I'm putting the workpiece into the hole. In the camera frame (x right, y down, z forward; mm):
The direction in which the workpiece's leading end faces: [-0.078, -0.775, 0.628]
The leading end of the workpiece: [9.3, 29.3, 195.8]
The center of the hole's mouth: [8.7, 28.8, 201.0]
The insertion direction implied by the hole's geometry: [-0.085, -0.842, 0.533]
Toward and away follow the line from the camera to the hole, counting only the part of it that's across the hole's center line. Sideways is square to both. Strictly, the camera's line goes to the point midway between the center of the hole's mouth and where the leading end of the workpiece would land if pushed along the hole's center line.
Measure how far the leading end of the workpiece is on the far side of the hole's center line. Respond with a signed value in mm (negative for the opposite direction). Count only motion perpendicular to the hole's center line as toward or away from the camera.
-4
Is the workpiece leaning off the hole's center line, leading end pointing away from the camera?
yes
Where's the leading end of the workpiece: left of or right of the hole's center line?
right
